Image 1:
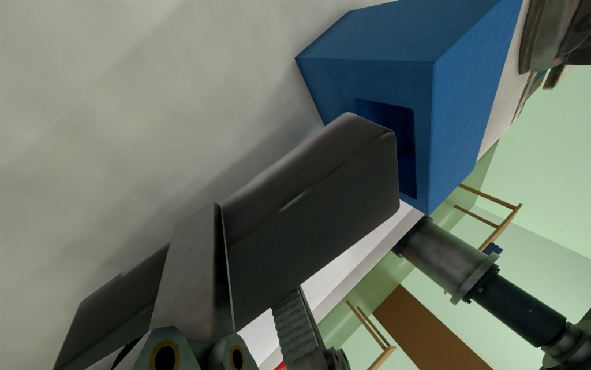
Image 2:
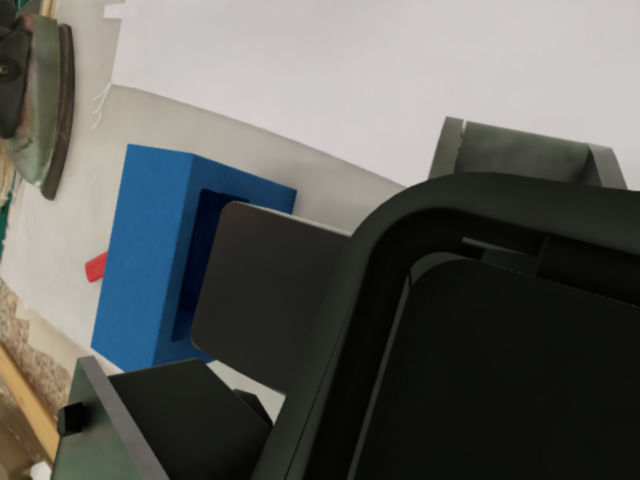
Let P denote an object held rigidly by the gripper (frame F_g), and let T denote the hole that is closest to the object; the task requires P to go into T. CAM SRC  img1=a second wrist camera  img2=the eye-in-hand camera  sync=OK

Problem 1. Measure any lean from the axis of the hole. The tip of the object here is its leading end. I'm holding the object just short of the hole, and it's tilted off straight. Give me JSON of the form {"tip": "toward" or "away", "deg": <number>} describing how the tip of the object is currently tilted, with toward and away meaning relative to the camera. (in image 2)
{"tip": "toward", "deg": 8}
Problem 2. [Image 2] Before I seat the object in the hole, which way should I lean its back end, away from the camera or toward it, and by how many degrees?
Toward the camera, by 8 degrees.
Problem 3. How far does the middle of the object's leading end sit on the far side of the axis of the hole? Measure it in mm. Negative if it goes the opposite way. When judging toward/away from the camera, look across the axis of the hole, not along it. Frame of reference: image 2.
0
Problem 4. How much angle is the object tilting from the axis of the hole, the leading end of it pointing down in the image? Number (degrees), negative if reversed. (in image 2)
-1
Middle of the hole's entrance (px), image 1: (388, 154)
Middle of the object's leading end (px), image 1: (379, 163)
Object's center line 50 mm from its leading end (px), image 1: (314, 211)
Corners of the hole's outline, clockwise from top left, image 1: (352, 96), (413, 108), (417, 200), (375, 177)
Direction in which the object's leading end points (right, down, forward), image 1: [0.81, -0.58, 0.04]
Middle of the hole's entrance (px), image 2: (213, 265)
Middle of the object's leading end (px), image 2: (225, 269)
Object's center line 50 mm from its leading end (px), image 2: (310, 304)
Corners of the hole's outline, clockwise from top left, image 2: (201, 187), (250, 199), (223, 328), (170, 343)
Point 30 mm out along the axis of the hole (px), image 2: (257, 282)
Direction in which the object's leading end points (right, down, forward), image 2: [-0.89, -0.29, 0.34]
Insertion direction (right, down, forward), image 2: [-0.86, -0.23, 0.46]
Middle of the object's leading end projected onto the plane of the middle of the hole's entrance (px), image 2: (213, 265)
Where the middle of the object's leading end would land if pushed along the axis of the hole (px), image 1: (388, 154)
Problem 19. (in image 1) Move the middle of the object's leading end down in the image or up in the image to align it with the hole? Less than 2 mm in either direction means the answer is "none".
none
